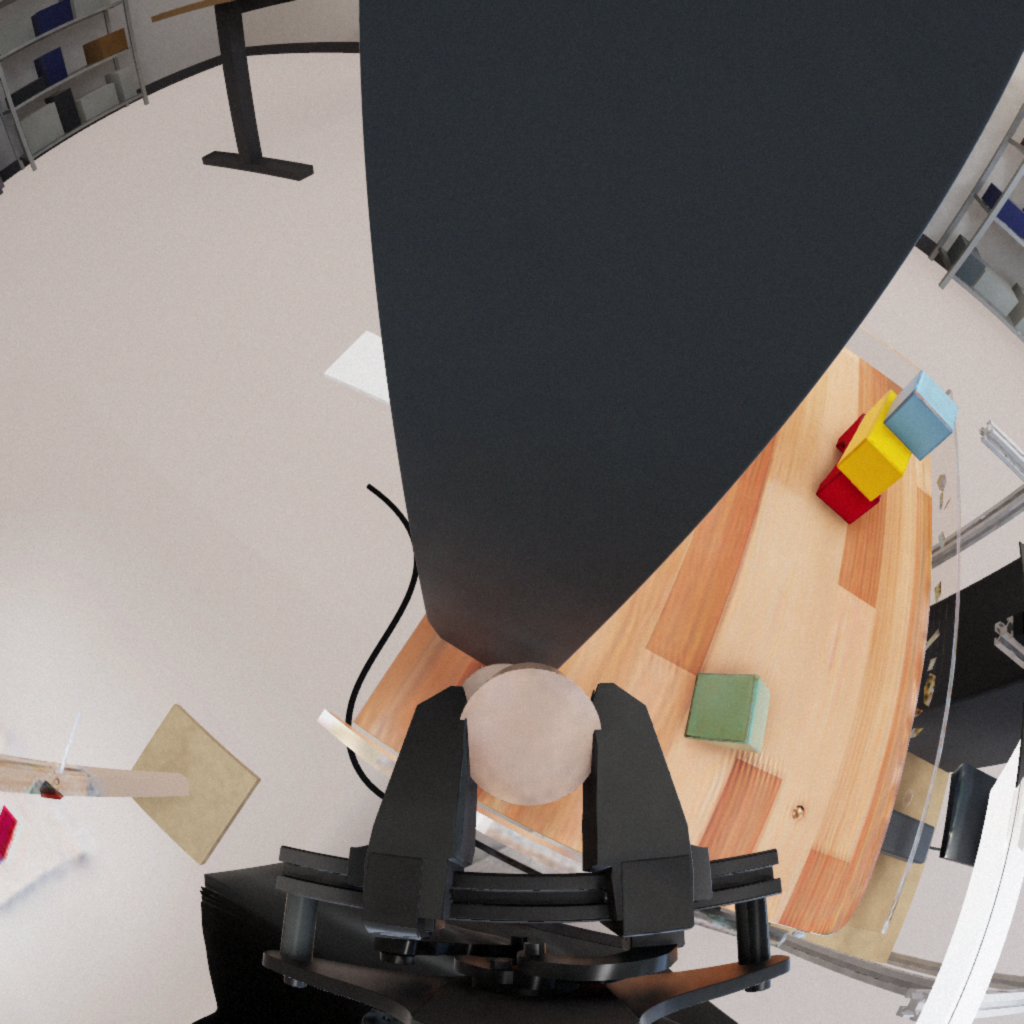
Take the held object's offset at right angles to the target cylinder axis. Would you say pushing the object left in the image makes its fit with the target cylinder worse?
No
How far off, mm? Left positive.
-5 mm
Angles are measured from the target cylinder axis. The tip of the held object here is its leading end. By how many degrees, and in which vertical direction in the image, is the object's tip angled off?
13° up
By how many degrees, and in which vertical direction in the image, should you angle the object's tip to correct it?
13° down
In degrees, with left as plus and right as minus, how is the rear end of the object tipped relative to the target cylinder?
+8°
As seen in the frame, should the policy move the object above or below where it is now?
Above
